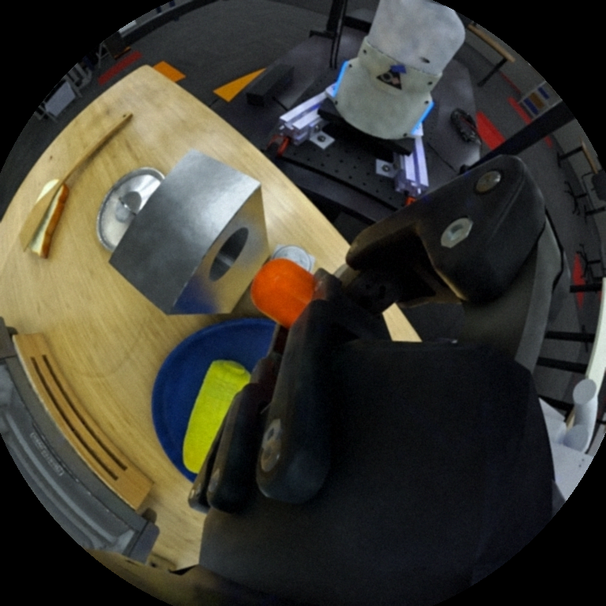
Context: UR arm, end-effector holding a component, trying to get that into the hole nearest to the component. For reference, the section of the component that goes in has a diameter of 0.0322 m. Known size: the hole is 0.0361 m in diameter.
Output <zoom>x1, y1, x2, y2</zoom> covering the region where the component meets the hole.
<zoom>180, 210, 340, 370</zoom>
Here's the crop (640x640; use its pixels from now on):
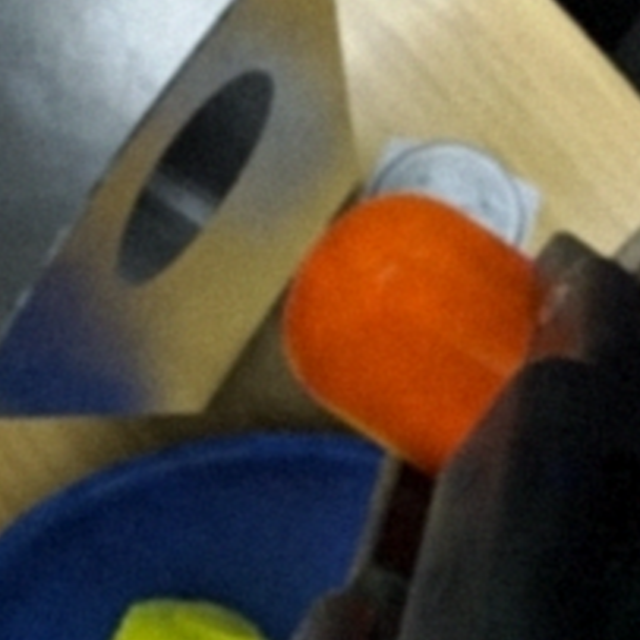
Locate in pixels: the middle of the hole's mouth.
(197, 179)
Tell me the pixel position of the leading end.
(310, 253)
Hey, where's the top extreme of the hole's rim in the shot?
(270, 75)
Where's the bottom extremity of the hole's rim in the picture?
(129, 286)
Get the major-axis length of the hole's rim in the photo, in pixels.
257 px
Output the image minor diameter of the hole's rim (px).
78 px
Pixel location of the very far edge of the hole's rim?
(226, 198)
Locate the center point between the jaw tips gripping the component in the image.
(523, 384)
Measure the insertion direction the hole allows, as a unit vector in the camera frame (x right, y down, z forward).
[-0.83, -0.55, -0.07]
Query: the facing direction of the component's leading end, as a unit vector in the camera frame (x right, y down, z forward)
[-0.83, -0.56, -0.10]
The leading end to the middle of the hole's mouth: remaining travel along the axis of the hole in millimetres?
20.0 mm
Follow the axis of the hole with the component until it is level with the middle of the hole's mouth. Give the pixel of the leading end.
(194, 175)
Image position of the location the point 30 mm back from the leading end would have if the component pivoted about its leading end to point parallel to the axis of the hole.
(494, 375)
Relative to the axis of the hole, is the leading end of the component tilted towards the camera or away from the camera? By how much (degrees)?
towards, 2°
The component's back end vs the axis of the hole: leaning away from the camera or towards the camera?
away
